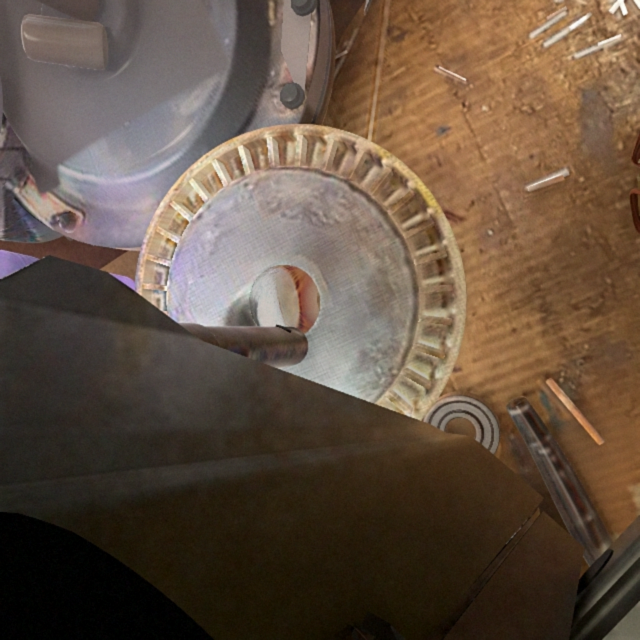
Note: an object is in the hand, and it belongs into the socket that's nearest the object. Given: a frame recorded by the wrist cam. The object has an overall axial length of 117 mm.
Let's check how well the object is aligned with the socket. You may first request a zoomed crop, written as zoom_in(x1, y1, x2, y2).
zoom_in(180, 190, 450, 460)
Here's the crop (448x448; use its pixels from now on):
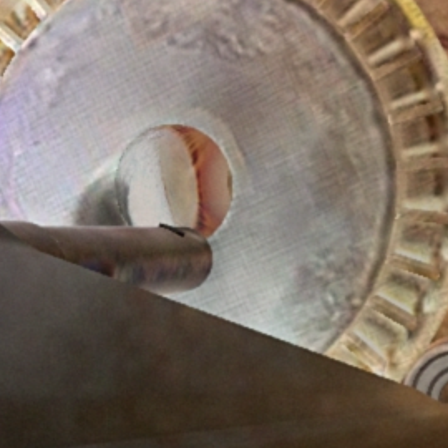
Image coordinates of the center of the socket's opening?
(172, 186)
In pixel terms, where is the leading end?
(182, 258)
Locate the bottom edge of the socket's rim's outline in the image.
(184, 248)
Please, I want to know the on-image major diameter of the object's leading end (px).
65
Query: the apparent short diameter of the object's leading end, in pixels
61
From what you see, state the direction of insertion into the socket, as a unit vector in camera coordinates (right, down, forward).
[0.28, -0.06, 0.96]
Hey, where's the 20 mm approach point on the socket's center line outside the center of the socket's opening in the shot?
(137, 189)
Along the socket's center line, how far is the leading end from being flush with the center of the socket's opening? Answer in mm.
2.9 mm
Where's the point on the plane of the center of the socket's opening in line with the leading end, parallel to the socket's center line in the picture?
(187, 257)
